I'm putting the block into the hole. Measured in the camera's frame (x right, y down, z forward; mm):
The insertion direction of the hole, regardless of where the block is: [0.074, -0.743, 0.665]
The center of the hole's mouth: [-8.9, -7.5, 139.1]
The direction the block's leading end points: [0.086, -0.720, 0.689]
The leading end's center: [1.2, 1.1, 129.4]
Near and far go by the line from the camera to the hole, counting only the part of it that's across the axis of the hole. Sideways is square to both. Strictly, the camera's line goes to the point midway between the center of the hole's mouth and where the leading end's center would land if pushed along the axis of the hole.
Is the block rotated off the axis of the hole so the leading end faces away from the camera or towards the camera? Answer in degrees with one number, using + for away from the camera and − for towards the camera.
2
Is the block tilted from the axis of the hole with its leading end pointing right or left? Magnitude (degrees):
1° right
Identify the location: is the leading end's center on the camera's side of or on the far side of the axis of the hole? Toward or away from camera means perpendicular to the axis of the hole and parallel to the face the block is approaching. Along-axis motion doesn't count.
Camera's side
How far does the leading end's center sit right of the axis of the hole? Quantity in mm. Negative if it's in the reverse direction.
10.8
